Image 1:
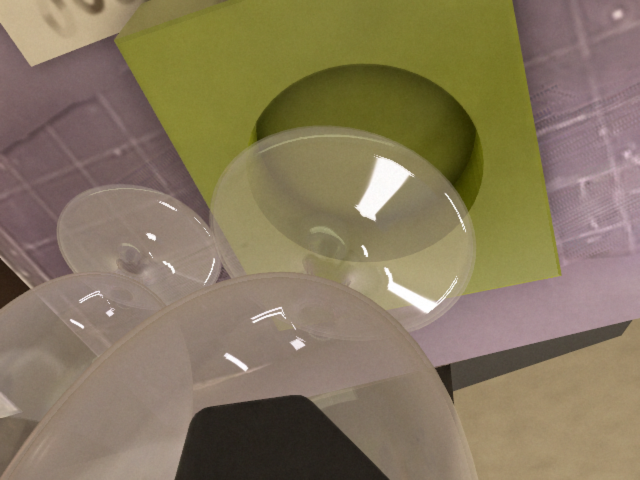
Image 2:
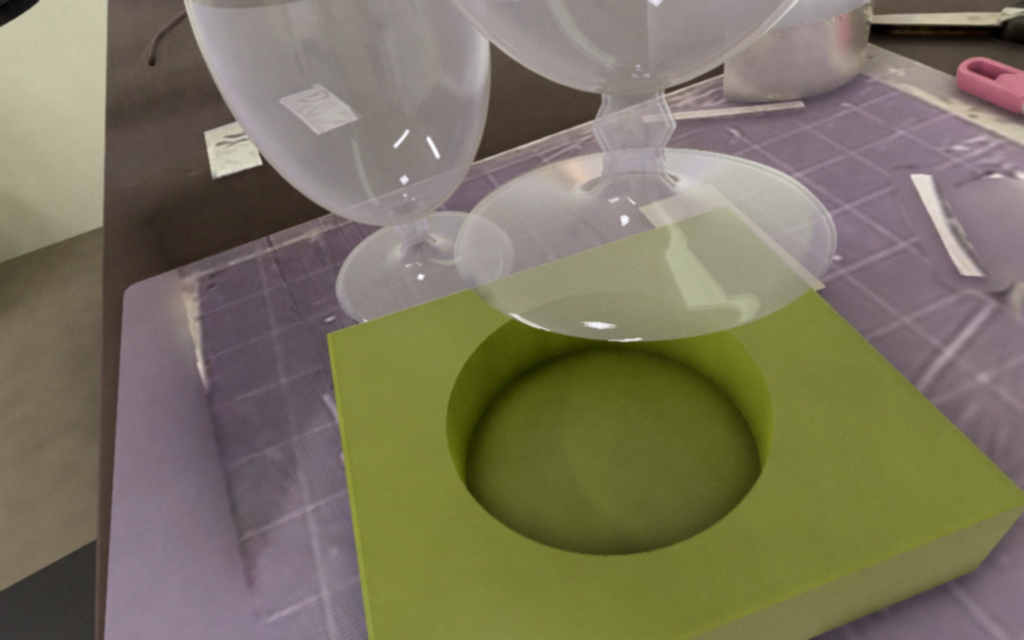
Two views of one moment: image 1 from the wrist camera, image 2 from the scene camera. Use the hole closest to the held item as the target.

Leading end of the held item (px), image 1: (338, 243)
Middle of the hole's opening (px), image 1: (363, 174)
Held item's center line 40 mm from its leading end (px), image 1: (301, 364)
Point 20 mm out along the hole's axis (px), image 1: (361, 213)
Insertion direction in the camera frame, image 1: [0.07, -0.64, 0.77]
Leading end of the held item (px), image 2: (634, 229)
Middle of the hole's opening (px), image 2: (602, 401)
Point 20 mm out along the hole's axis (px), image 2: (597, 341)
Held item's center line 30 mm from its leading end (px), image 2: (633, 59)
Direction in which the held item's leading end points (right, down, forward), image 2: [0.12, 0.79, 0.60]
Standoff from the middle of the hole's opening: 43.6 mm
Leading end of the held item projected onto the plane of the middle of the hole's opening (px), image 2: (637, 380)
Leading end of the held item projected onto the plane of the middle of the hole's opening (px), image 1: (346, 150)

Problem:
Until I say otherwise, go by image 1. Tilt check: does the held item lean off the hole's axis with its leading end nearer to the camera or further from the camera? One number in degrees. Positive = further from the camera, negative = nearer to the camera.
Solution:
1

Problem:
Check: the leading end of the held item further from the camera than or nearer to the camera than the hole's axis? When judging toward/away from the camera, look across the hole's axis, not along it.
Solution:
Nearer

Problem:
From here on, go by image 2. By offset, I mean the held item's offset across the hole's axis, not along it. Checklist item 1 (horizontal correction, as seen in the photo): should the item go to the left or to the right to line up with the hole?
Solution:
Left

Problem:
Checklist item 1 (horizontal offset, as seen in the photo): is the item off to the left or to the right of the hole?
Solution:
Right

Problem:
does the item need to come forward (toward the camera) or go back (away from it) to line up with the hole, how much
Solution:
forward, 5.7 mm

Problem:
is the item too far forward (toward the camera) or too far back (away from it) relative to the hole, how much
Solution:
too far back, 5.7 mm

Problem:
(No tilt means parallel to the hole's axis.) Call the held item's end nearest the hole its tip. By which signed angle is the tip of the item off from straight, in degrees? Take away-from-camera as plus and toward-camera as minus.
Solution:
-8°

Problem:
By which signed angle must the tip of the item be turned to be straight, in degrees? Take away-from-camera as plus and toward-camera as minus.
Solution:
+8°
